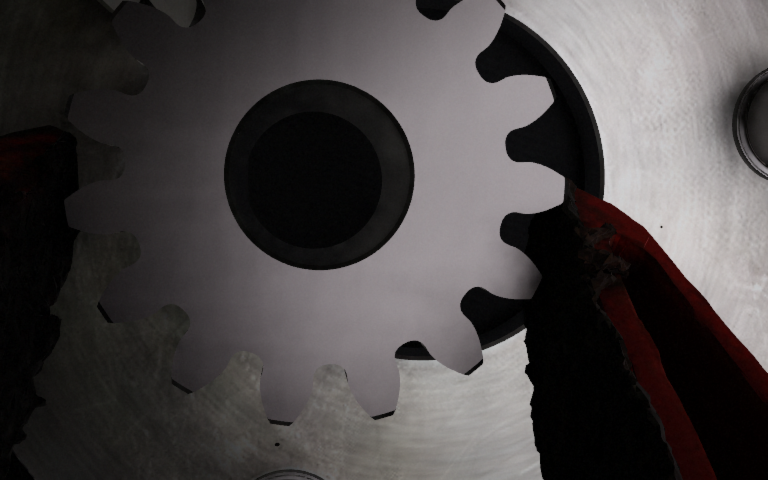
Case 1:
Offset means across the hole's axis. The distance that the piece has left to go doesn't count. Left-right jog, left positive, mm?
-16 mm

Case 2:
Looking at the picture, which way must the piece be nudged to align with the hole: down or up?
Up
